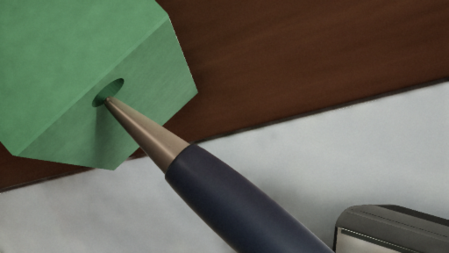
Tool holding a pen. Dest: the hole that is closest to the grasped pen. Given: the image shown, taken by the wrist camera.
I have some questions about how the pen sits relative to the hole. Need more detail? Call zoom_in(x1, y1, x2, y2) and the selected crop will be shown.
zoom_in(30, 43, 240, 253)
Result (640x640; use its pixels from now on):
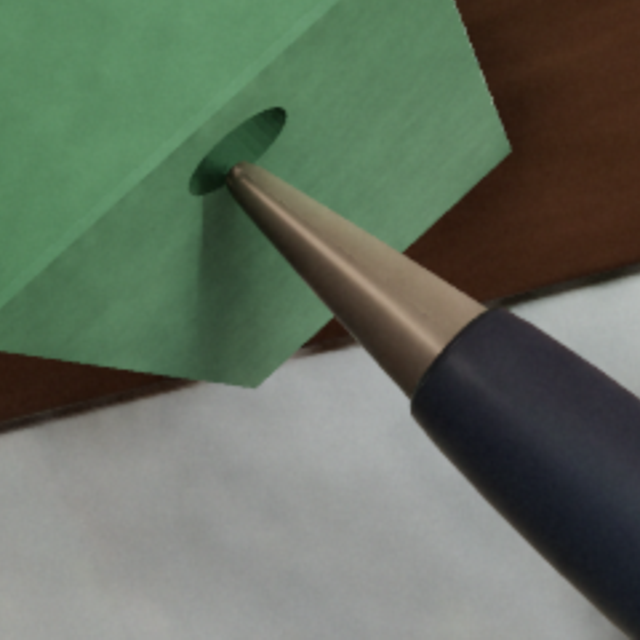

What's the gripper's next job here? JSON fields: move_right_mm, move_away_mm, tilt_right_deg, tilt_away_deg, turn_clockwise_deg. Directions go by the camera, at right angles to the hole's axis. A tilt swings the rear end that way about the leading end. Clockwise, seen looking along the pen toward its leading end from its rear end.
{"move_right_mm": 0.9, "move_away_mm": 1.3, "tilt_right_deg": -6, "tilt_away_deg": 2, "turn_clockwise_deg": 0}

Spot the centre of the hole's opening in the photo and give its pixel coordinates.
(238, 151)

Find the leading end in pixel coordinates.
(231, 169)

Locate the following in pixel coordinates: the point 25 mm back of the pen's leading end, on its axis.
(562, 460)

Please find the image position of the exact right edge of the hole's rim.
(285, 110)

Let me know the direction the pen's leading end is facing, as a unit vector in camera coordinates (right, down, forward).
[-0.76, -0.64, 0.13]

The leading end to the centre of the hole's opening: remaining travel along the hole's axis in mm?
0.9 mm

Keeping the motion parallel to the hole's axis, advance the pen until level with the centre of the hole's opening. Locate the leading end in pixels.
(220, 157)

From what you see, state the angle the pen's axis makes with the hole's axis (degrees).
6 deg
